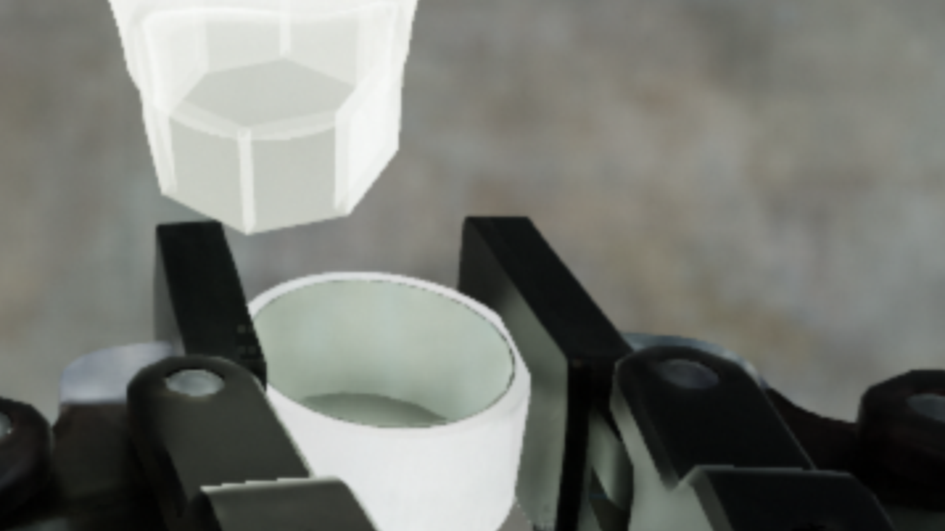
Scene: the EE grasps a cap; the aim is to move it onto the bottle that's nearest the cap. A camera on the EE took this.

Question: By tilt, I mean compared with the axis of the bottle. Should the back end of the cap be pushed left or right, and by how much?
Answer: Right, 3°
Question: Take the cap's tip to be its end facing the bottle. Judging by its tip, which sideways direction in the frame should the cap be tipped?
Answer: Left
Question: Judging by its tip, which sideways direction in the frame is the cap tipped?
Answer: Right
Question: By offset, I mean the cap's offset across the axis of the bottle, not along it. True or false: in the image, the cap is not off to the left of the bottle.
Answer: True
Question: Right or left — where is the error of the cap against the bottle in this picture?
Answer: Right
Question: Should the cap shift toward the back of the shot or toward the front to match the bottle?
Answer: Toward the back
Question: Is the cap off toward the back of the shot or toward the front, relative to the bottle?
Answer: Toward the front
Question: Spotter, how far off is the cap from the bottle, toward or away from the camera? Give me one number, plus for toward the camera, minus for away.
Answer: +11.7 mm
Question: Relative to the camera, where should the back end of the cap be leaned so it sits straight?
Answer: Away from the camera
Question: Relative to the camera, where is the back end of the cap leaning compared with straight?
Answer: Toward the camera
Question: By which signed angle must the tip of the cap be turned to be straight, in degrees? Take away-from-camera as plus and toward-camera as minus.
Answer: -22°
